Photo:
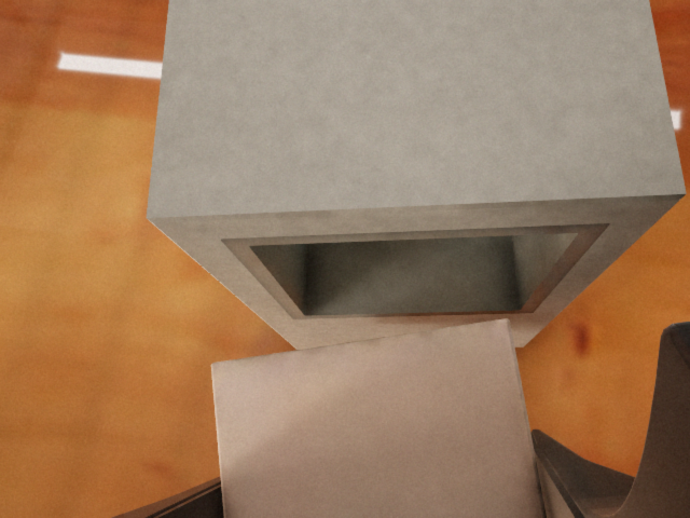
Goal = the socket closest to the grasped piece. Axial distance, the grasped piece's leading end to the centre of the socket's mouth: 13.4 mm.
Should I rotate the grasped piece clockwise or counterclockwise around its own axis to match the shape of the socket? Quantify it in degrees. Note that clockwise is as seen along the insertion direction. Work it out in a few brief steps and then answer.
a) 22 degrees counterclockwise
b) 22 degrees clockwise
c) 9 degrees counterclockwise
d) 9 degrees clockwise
Across its leading end, its midline runs from (267, 362) to (509, 326)
Matched to the socket, that would run from (261, 362) to (507, 328)
So it's rolled about 9° counterclockwise
Answer: d

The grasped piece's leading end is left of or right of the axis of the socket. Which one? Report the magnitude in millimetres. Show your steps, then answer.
Leading end at (382, 345), socket at (409, 284)
Gap along the axis ≈ 13.4 mm
Pushed straight in, it lands at (381, 290)
Its miss has a component of 28.7 px left
Scale that way ≈ 4.21 px/mm
Offset = 28.7 / 4.21 = 6.8 mm
Answer: 6.8 mm left

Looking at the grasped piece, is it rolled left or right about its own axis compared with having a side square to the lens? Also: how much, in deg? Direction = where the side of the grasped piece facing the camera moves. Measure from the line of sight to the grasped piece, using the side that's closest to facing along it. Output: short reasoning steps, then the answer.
Across its leading end, its midline runs from (267, 362) to (509, 326)
Square to the camera, that would run from (260, 362) to (506, 328)
So it's rolled about 11° left
Answer: 11 degrees left

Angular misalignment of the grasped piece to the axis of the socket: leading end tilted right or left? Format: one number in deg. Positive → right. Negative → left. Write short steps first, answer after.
Leading end at (382, 345)
30 mm back along its center line: (401, 478)
If it were straight, that would be at (385, 480)
The difference has a component of 15.9 px right
At about 4.48 px/mm, that's 15.9 / 4.48 = 3.5 mm
Its rear end leans asin(3.5 / 30) = 7° that way, so its leading end points left
Answer: -7

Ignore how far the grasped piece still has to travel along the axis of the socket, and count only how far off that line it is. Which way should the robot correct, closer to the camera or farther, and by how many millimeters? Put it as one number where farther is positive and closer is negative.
-5.3 mm

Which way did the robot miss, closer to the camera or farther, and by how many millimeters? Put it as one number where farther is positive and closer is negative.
+5.3 mm

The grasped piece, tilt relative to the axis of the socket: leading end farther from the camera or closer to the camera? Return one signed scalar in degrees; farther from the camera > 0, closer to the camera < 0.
-7

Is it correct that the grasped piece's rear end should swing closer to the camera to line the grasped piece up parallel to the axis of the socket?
yes
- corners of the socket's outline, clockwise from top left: (248, 245), (578, 232), (520, 310), (304, 315)
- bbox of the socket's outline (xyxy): [248, 232, 578, 315]
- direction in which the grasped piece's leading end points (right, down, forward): [-0.13, -0.97, 0.20]
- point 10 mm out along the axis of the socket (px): (411, 326)
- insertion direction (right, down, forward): [0.00, -0.95, 0.31]
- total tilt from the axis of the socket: 10 degrees
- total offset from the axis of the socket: 8.6 mm
